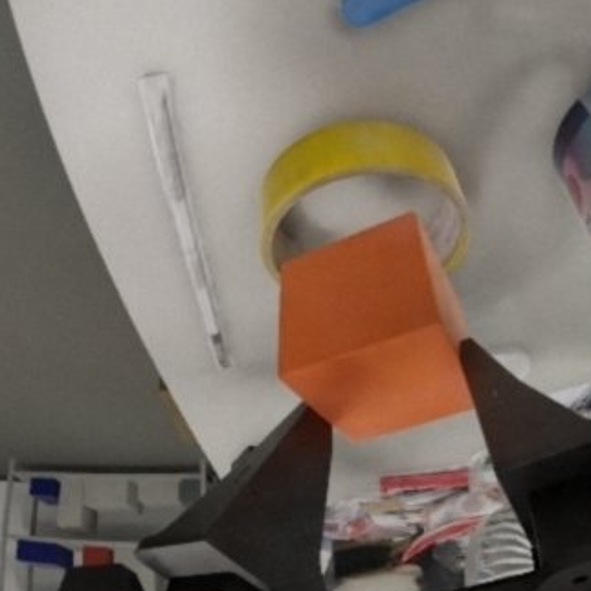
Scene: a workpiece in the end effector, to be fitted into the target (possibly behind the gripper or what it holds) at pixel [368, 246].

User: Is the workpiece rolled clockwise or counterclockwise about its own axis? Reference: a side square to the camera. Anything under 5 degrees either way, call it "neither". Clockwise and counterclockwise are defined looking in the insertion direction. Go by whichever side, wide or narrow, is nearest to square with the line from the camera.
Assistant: Counterclockwise
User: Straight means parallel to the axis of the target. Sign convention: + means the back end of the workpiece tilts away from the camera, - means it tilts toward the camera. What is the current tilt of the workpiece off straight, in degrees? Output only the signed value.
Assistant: -6
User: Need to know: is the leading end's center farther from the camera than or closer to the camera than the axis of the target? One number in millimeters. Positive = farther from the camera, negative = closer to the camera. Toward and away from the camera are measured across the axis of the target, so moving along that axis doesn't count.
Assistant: -9.5
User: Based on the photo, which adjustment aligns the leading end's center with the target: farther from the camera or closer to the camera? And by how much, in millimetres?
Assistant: Farther, 9.5 mm
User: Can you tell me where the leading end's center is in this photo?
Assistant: (375,283)
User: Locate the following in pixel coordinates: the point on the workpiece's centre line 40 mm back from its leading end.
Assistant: (387,374)
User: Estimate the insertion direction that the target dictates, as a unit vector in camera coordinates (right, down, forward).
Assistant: [-0.11, -0.83, 0.55]
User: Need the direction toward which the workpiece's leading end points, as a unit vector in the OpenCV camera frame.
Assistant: [-0.07, -0.77, 0.63]
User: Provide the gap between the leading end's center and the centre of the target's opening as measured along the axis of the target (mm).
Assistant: 26.5 mm
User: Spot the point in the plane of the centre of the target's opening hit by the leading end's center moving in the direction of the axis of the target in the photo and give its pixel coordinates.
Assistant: (366,231)
